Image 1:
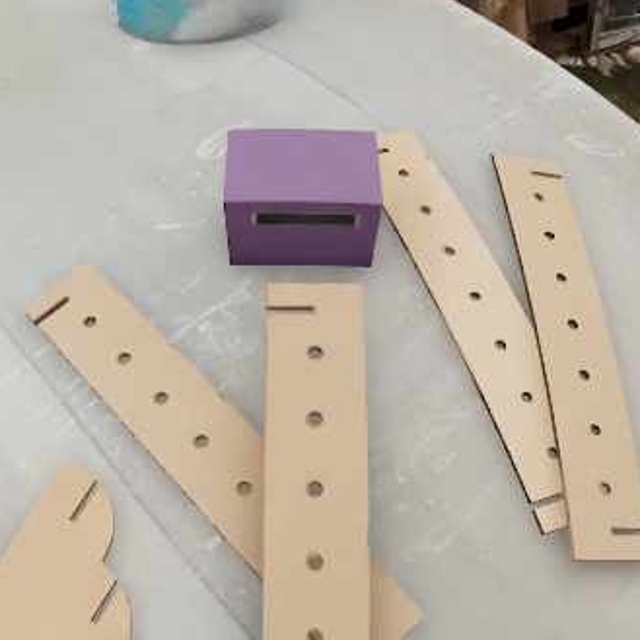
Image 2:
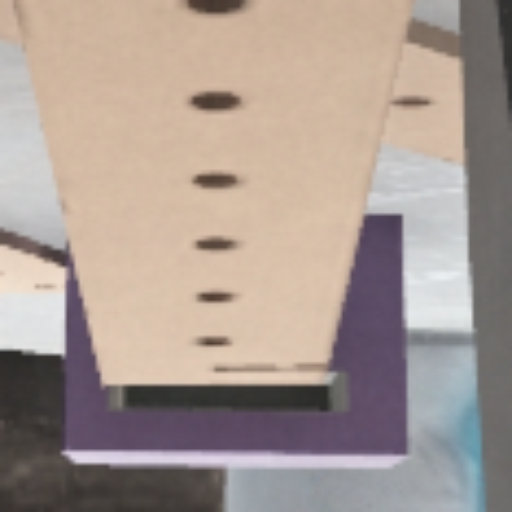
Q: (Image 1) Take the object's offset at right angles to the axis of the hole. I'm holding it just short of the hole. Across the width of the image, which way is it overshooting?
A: To the right.

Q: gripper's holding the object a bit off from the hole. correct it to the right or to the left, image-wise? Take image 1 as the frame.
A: to the left

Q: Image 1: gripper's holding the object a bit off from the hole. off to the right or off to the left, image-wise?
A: to the right

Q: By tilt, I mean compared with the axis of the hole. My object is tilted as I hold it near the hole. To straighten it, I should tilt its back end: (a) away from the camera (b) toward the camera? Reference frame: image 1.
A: b

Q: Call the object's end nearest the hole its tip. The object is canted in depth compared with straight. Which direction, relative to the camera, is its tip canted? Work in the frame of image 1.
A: Toward the camera
